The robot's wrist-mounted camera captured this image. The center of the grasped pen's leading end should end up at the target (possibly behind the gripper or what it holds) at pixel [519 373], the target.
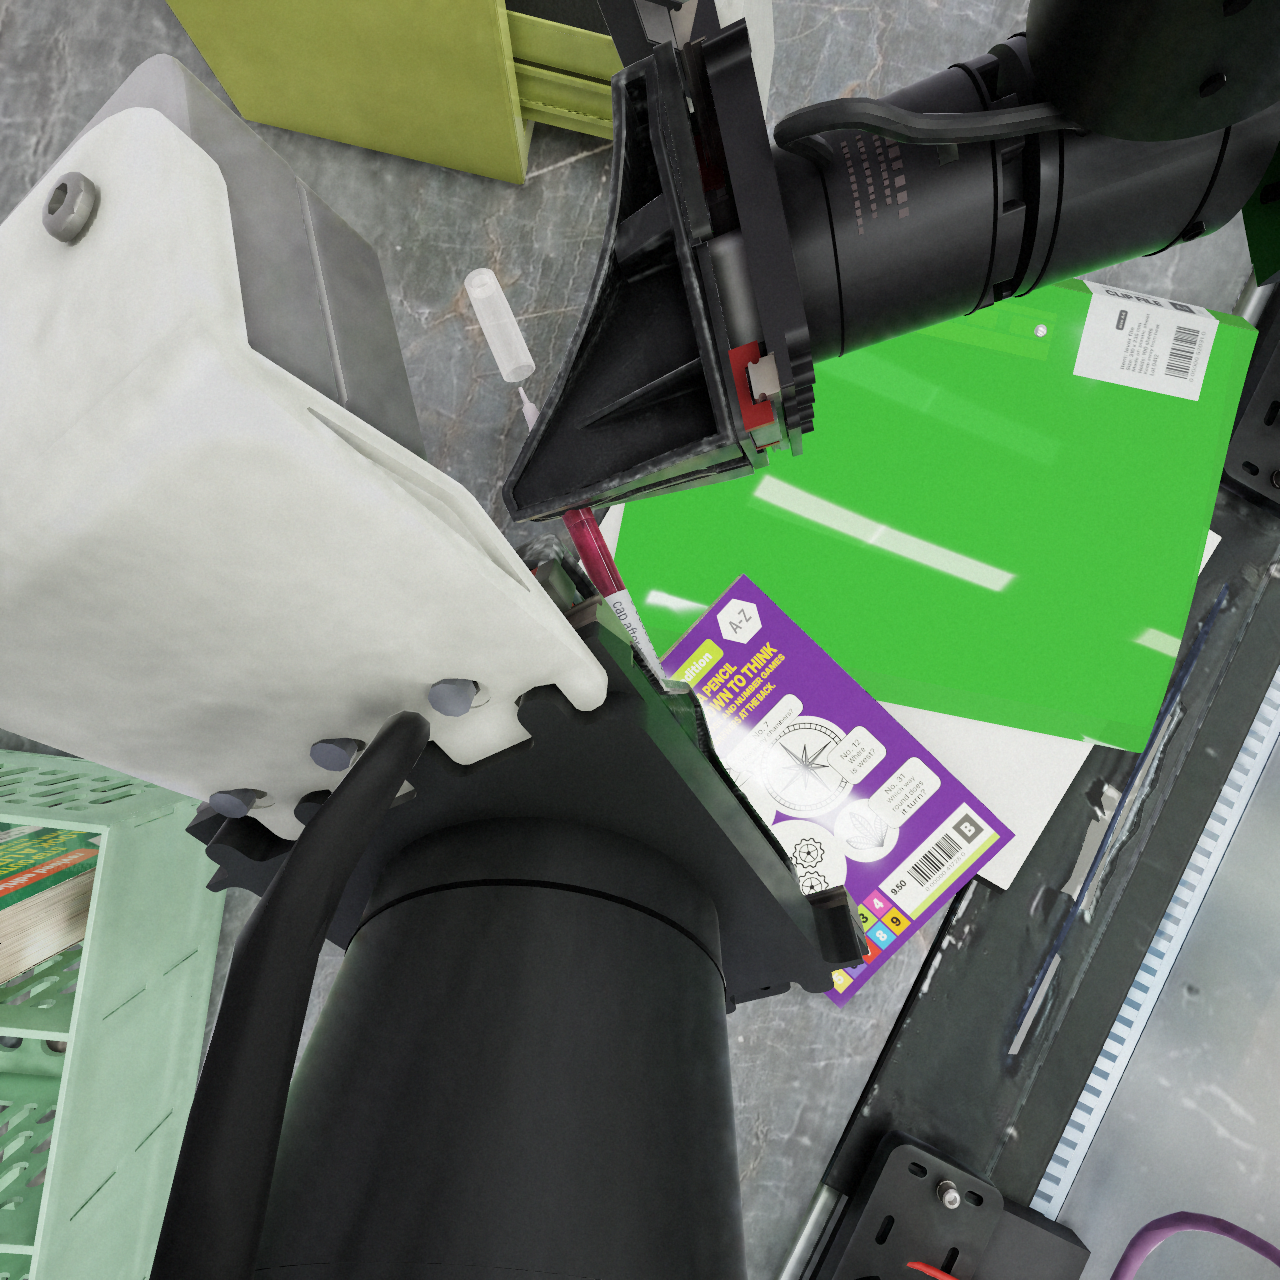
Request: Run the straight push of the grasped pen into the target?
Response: Yes. It's lined up and straight, so push it straight in.
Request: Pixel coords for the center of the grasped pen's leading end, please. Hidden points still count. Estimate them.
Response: [519, 388]
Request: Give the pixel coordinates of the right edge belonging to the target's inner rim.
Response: [533, 367]
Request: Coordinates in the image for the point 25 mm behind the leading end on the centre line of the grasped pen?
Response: [550, 455]
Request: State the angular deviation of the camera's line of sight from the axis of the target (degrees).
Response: 65
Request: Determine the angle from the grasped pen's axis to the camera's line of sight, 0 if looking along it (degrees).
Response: 65
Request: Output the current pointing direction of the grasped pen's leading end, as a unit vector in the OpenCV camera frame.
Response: [-0.41, -0.91, 0.02]
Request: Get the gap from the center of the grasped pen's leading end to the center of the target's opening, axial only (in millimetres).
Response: 4.1
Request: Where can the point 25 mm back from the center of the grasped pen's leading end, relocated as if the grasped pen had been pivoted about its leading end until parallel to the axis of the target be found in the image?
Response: [549, 456]
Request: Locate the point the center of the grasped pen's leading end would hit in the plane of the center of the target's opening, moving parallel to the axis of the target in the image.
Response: [515, 376]
